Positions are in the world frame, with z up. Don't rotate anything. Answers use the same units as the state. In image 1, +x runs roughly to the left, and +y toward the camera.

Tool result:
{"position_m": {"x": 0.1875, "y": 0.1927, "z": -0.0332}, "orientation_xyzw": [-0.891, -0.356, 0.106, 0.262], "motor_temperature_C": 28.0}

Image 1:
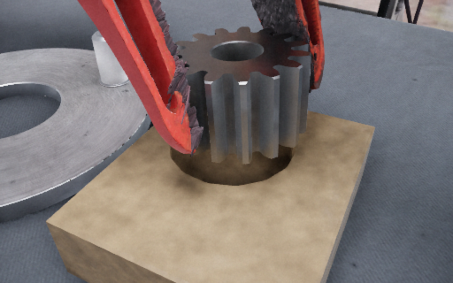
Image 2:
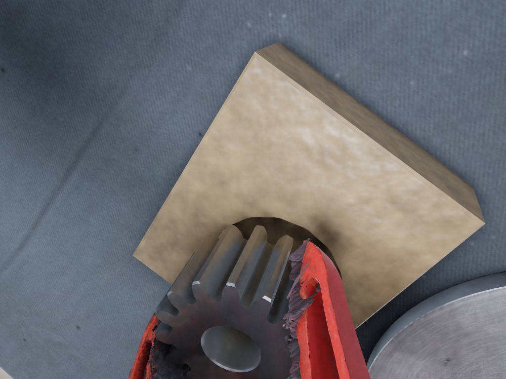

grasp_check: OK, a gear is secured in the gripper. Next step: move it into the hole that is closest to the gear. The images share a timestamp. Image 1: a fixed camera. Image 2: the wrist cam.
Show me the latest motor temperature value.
28.0 C

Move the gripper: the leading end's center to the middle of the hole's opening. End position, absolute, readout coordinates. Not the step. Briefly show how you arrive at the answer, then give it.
Now at {"x": 0.1875, "y": 0.1927, "z": -0.0332}
Move by {"x": 0.0028, "y": -0.0037, "z": -0.0098}
x: 0.1875 + 0.0028 = 0.1903
y: 0.1927 - 0.0037 = 0.1890
z: -0.0332 - 0.0098 = -0.0430
Answer: {"x": 0.1903, "y": 0.1890, "z": -0.0430}
